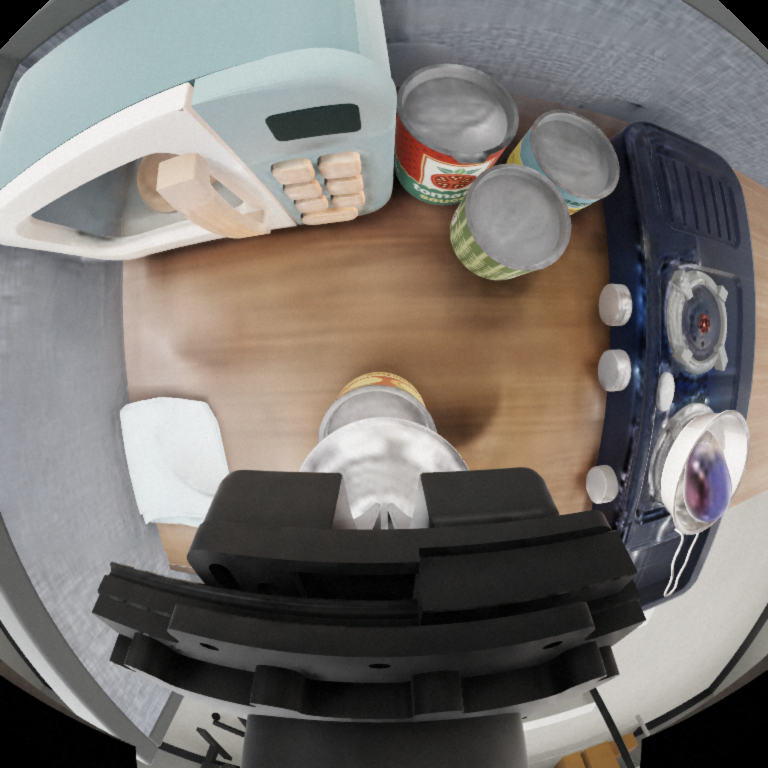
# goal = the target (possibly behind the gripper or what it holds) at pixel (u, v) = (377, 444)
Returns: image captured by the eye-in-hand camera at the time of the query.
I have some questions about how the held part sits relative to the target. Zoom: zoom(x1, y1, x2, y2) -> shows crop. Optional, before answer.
zoom(250, 320, 590, 660)
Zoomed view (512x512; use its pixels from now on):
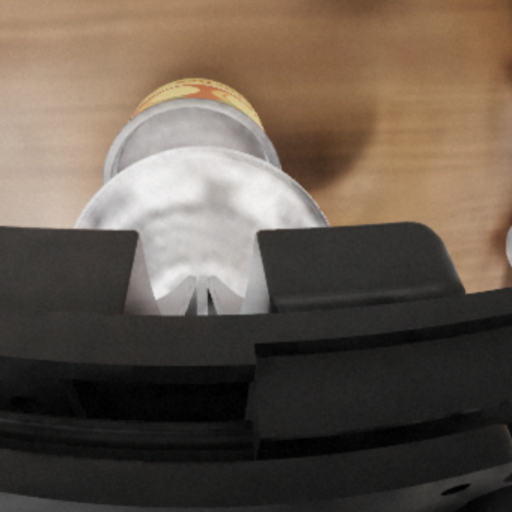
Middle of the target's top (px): (191, 187)
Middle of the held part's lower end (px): (203, 287)
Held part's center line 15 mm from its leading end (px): (204, 301)
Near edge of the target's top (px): (195, 96)
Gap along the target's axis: 21.9 mm

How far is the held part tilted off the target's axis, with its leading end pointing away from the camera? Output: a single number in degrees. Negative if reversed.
14

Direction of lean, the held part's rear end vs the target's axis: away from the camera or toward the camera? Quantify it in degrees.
Toward, 14°

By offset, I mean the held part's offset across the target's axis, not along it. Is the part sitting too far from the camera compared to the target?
Yes

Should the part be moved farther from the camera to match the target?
No
